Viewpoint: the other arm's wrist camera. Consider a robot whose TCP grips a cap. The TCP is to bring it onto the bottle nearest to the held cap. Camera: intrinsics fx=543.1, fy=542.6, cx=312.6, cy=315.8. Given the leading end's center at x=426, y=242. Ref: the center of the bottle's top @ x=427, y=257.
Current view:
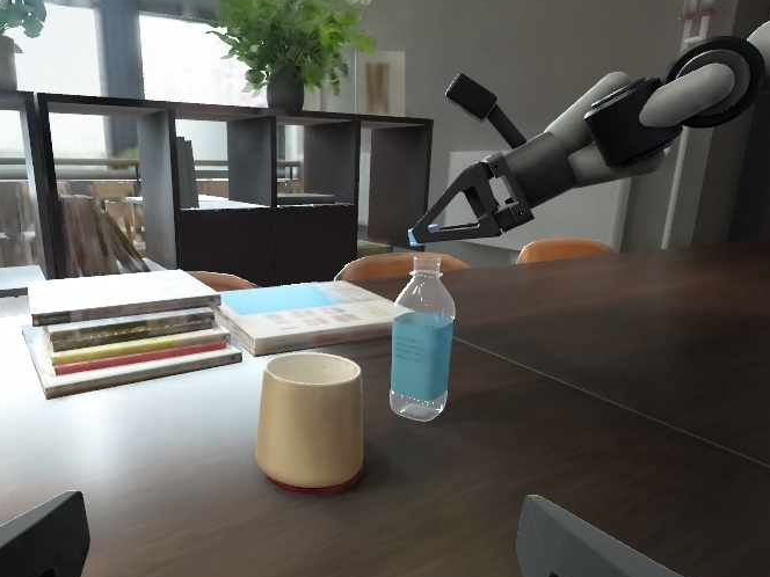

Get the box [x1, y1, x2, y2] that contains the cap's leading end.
[410, 239, 441, 246]
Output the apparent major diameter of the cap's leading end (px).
32 px
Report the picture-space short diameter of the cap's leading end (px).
3 px
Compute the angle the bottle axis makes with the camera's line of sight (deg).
81 degrees
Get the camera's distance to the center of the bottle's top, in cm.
55.3 cm
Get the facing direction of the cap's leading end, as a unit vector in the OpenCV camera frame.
[0.21, 0.96, 0.20]
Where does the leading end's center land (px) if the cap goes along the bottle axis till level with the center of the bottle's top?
x=425, y=256
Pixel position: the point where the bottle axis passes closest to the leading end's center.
x=428, y=243
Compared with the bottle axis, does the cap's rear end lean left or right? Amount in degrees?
left, 13 degrees
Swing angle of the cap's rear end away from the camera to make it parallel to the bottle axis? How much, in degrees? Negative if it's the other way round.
-1
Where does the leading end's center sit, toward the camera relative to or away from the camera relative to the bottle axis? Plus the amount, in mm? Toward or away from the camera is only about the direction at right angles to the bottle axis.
Can't tell exactly from this view: probably between 4.0 mm toward and 26.0 mm away. A closer look or another angle would help.
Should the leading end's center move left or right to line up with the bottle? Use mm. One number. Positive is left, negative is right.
-2.1
